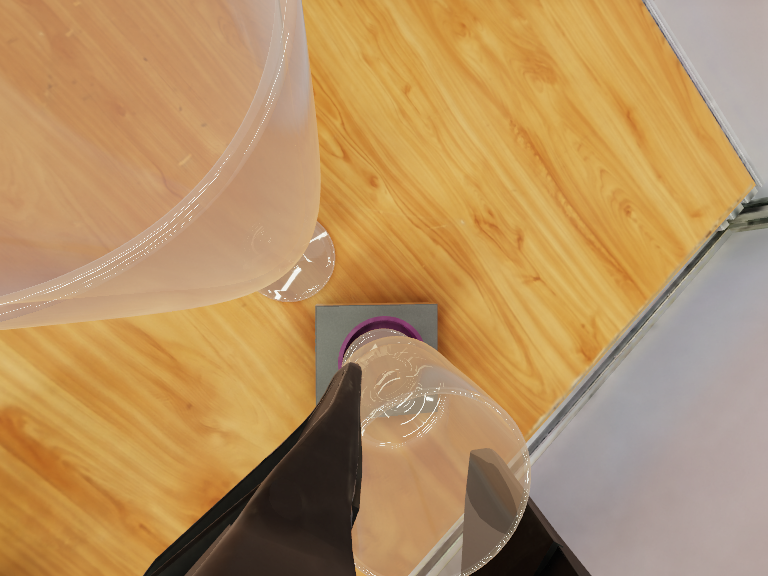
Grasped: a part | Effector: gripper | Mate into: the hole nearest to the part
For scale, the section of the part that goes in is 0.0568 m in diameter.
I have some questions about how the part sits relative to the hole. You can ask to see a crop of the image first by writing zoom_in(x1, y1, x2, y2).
zoom_in(260, 260, 550, 550)
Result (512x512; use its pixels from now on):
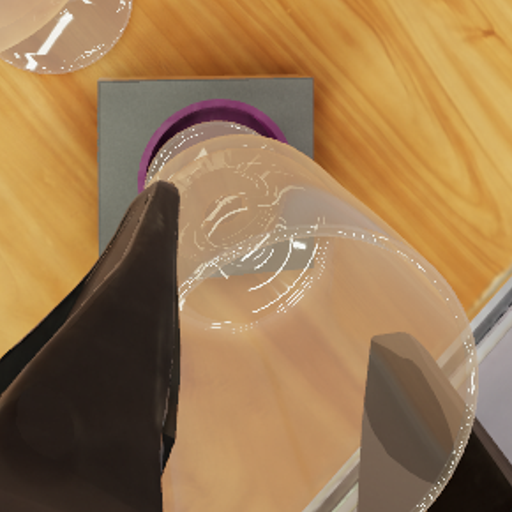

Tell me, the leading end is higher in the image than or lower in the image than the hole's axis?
lower

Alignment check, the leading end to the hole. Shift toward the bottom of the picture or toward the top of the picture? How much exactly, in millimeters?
up, 1.3 mm

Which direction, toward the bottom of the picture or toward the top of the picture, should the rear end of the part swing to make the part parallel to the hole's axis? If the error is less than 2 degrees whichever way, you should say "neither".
up

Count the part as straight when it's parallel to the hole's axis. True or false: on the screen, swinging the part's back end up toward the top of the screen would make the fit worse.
False

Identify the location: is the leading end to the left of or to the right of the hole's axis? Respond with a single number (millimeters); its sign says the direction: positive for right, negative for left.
-3.5

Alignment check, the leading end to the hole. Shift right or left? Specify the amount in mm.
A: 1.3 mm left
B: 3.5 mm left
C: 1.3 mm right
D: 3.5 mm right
D

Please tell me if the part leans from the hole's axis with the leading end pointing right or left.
right

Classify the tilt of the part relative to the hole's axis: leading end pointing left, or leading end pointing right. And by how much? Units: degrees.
right, 2.1 degrees

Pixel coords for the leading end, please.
(215,190)

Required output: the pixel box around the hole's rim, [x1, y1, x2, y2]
[145, 106, 287, 251]

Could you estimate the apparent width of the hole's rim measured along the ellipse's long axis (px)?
147 px

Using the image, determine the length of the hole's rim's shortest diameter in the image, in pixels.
139 px

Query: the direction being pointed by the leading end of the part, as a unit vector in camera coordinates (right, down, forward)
[-0.15, -0.07, 0.99]

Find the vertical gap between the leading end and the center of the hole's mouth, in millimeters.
11.6 mm

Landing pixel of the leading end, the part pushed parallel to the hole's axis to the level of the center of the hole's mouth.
(210,182)

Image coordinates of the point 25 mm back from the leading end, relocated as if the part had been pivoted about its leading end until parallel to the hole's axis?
(228,209)
